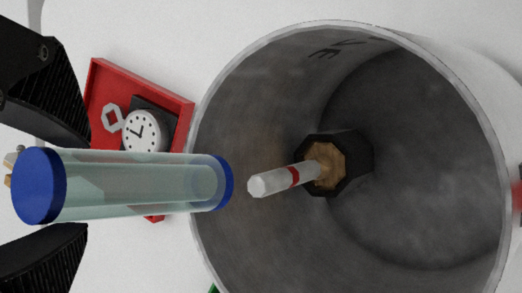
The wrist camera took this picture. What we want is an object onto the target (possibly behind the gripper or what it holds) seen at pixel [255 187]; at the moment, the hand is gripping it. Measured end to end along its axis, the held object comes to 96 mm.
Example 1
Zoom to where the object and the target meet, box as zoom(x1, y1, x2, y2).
zoom(140, 100, 300, 260)
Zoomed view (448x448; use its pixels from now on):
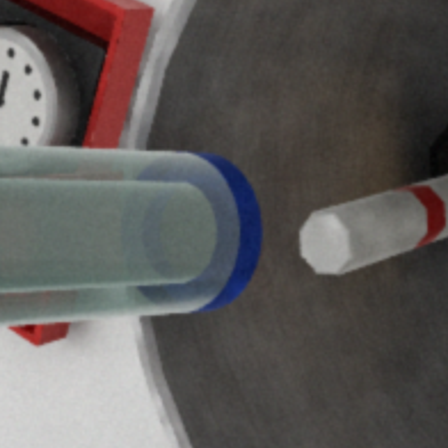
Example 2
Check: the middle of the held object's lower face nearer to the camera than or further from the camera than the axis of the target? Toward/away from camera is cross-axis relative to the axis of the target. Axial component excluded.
Further
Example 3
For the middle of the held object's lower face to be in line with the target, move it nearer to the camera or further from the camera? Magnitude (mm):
4 mm nearer
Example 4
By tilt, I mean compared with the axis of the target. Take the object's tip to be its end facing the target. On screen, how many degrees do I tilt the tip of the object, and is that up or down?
9°, up
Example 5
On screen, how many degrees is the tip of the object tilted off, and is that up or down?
9°, down
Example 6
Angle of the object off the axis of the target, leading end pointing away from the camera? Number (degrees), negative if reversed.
-2
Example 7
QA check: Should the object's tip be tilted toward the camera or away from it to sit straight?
The tip should be tilted 2° away from the camera.
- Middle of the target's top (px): [324, 244]
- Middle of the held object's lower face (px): [201, 231]
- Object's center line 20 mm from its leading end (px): [121, 233]
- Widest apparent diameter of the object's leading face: 159 px
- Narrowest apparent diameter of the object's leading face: 118 px
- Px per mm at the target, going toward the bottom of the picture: 5.3
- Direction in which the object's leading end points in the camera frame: [0.60, 0.04, 0.80]
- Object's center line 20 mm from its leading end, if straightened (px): [128, 251]
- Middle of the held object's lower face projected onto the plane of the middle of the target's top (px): [293, 207]
